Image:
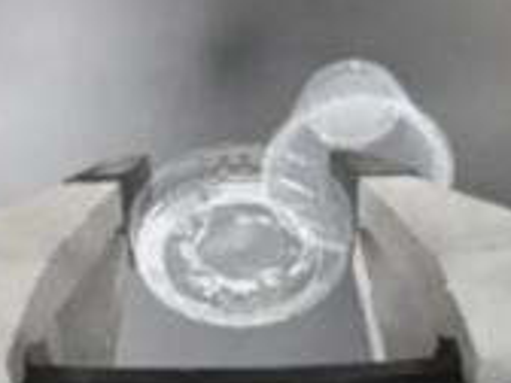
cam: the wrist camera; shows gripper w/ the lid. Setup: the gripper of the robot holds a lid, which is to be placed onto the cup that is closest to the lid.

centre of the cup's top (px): (357, 181)
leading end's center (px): (241, 234)
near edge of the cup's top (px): (365, 94)
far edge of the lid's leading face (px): (242, 308)
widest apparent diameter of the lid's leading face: 223 px
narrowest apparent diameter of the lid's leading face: 165 px
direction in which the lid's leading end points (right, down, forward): [-0.02, -0.51, 0.86]
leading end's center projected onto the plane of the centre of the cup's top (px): (248, 192)
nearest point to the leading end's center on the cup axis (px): (360, 224)
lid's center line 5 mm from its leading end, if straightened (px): (238, 250)

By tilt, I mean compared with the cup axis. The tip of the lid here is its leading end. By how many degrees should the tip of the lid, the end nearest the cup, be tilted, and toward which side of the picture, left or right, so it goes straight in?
6° to the right

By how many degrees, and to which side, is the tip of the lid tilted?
6° to the left

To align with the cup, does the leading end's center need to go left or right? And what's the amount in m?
right, 0.0246 m

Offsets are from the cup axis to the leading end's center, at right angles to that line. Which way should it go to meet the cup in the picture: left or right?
Right

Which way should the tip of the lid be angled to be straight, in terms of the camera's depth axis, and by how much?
Away from the camera, 3°

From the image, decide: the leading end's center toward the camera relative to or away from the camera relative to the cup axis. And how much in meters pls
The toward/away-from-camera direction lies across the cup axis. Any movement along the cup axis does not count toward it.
away, 0.0043 m

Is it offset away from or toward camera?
Away
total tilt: 7 degrees
